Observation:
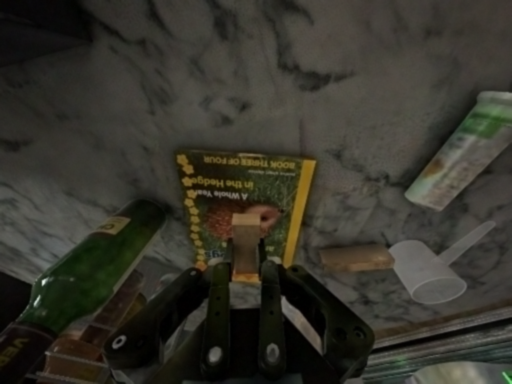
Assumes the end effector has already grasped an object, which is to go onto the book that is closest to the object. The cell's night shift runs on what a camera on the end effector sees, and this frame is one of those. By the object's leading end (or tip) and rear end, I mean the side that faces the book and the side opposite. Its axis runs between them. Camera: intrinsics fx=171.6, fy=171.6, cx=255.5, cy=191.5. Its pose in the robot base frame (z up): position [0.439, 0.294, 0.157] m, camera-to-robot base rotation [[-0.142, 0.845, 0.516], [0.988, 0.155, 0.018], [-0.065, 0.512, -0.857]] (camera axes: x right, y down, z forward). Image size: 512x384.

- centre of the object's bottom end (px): (246, 240)
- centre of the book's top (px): (243, 233)
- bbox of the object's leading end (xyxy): [233, 212, 260, 262]
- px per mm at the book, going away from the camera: 0.6
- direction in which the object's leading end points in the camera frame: [-0.04, -0.54, 0.84]
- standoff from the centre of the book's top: 20.3 mm
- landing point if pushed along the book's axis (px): (248, 227)
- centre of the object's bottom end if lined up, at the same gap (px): (240, 247)

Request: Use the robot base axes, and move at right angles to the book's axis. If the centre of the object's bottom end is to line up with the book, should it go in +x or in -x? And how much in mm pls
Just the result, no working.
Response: +x, 11.8 mm

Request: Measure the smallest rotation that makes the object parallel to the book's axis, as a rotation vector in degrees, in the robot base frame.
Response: [6, -1, 0]

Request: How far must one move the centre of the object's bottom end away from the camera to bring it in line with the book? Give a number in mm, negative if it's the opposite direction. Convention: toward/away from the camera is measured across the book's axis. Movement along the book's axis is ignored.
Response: 11.8

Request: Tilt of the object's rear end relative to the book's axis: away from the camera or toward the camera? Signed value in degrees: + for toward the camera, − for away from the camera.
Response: -1.0

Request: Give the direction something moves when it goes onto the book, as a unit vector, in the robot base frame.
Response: [0.00, 0.00, -1.00]

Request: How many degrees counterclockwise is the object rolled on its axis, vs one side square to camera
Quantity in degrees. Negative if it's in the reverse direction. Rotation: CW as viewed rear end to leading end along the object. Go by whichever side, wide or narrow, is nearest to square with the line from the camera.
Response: 0.6

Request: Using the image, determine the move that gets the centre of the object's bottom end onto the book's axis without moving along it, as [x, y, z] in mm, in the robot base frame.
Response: [11.8, -5.1, 0.0]

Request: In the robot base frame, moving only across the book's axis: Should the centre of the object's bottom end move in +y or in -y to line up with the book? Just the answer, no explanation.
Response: -y

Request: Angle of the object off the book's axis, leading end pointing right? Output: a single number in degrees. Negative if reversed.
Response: -6.1

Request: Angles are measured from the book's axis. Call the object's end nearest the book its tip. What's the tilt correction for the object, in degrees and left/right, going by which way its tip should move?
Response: 6.1° right
